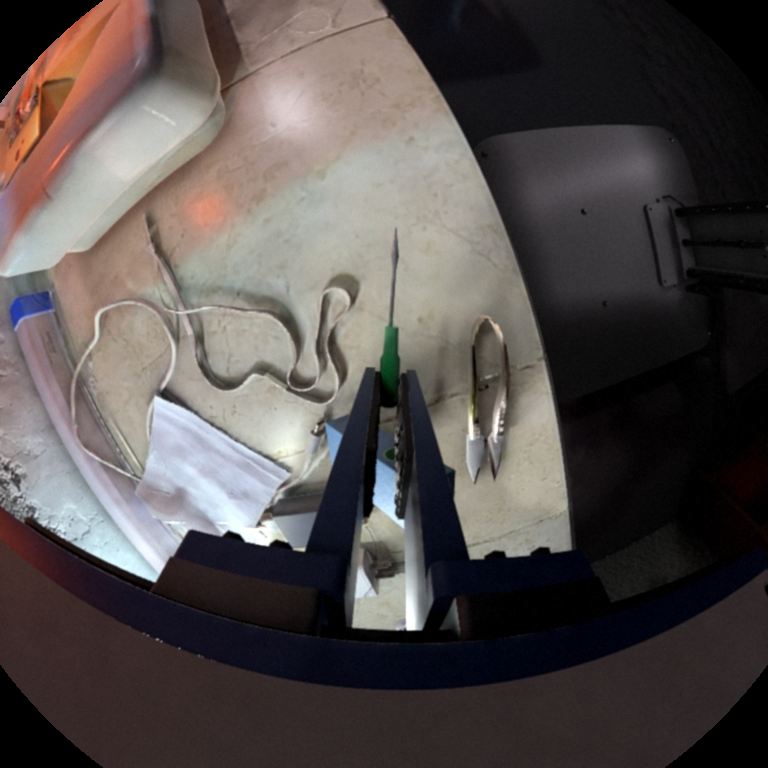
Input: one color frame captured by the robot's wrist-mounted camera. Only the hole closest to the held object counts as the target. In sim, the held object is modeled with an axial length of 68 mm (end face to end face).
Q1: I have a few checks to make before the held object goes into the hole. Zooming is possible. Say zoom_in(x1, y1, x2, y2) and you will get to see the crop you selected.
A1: zoom_in(290, 340, 470, 520)
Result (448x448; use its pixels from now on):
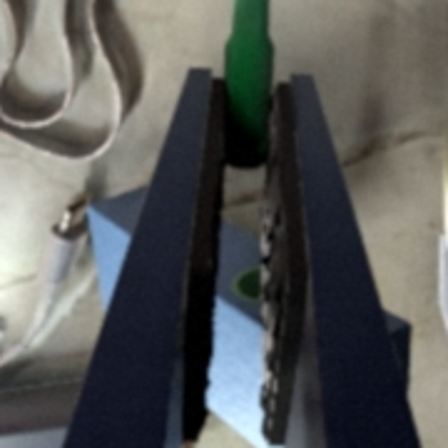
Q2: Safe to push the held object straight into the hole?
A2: Not yet. Tilt the held object's rear end 7° to the left, pivoting on its leading end. Shift the held object 2.6 mm to the right and 5.6 mm further from the camera. Then push it straight in.
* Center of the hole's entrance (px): (267, 283)
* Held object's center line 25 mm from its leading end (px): (251, 8)
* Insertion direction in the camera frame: [0.07, 0.94, 0.33]
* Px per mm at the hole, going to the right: 5.6
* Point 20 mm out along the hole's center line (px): (261, 182)
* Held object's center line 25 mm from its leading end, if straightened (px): (232, 9)
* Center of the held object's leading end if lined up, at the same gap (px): (259, 149)
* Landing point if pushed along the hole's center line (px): (254, 301)
